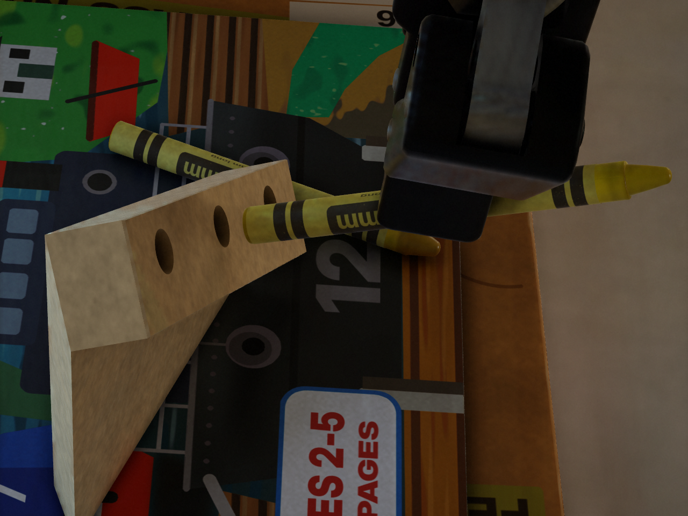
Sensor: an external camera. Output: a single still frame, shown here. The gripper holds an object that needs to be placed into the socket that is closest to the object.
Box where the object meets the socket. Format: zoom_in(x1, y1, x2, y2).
zoom_in(190, 120, 410, 340)
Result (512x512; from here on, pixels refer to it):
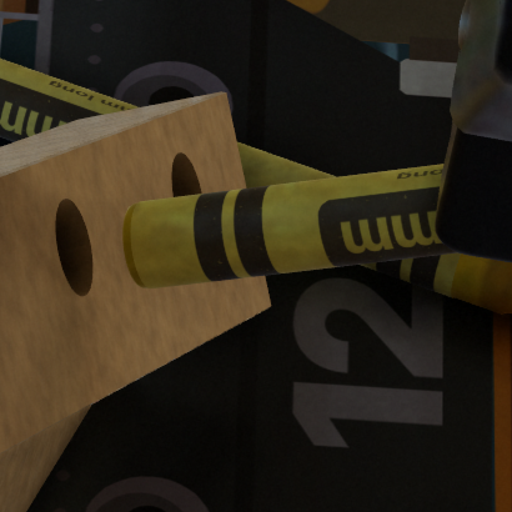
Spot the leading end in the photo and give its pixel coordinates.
[136, 246]
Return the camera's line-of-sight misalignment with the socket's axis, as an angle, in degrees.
70
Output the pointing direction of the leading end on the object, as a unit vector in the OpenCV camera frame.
[-0.95, 0.11, 0.31]
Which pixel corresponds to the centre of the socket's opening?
[74, 247]
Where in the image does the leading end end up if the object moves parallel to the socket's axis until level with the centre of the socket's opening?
[76, 257]
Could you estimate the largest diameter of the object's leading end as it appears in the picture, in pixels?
88
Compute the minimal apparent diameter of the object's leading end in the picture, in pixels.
31
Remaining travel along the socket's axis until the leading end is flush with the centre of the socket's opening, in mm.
6 mm
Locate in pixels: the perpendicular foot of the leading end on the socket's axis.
[134, 236]
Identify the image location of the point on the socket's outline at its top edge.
[65, 198]
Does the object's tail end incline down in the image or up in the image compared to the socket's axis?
Down
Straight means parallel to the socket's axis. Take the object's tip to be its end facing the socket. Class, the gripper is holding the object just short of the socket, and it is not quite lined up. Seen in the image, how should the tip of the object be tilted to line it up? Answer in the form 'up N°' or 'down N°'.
down 3°
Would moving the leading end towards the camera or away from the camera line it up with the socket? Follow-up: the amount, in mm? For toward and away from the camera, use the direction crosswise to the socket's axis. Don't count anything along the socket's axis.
0 mm
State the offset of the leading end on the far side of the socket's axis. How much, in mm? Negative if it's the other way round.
0
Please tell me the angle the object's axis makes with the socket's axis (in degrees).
4
